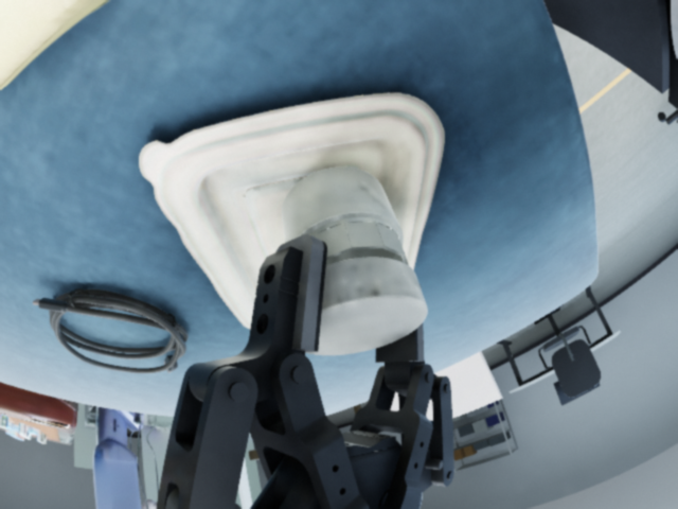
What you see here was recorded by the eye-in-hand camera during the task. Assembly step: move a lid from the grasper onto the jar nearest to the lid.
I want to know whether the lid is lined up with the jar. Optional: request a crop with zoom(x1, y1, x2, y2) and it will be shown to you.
zoom(250, 190, 470, 410)
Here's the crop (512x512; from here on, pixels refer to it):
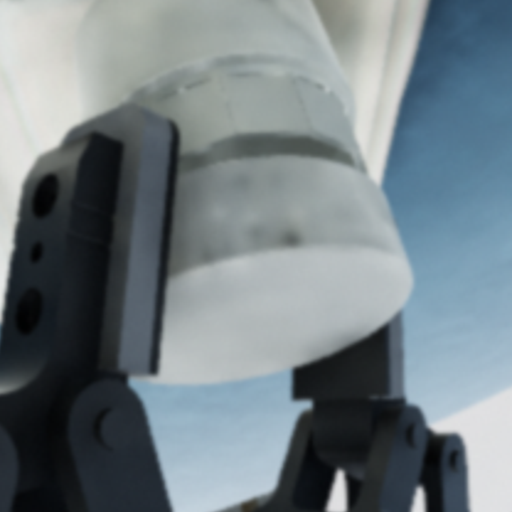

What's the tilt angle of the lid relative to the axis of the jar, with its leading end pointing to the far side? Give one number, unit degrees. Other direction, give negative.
-1

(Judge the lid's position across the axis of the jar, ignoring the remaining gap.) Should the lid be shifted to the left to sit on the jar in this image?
No

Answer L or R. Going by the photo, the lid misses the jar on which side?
L

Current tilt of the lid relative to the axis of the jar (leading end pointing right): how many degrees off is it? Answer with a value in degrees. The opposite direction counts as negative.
2

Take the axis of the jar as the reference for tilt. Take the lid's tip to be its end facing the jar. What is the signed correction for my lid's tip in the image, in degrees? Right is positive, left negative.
-2°

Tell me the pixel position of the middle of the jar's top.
x=243, y=215

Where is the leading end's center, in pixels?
x=236, y=245

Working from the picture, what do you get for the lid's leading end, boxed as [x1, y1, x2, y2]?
[79, 154, 385, 311]

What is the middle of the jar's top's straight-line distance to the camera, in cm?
13.0 cm

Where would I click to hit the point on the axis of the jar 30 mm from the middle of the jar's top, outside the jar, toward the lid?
x=286, y=374

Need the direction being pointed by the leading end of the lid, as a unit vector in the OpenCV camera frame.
[-0.18, -0.80, 0.57]

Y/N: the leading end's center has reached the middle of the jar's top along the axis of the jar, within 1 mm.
no

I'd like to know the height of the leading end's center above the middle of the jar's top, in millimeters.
5.2 mm

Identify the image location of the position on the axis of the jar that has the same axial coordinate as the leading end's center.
x=250, y=240
